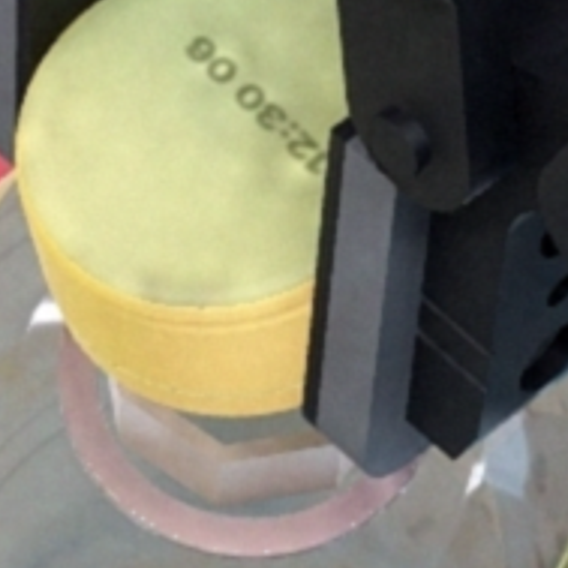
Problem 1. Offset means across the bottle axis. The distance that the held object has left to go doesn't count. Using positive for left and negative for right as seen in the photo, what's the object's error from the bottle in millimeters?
+1.0 mm

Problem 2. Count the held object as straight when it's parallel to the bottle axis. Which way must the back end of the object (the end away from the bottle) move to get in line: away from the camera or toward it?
Toward it

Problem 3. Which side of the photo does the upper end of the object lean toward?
The left.

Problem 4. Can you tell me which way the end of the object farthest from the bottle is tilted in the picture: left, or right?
Left

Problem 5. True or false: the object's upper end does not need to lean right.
false

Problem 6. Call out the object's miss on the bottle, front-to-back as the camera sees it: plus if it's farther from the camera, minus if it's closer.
-1.6 mm
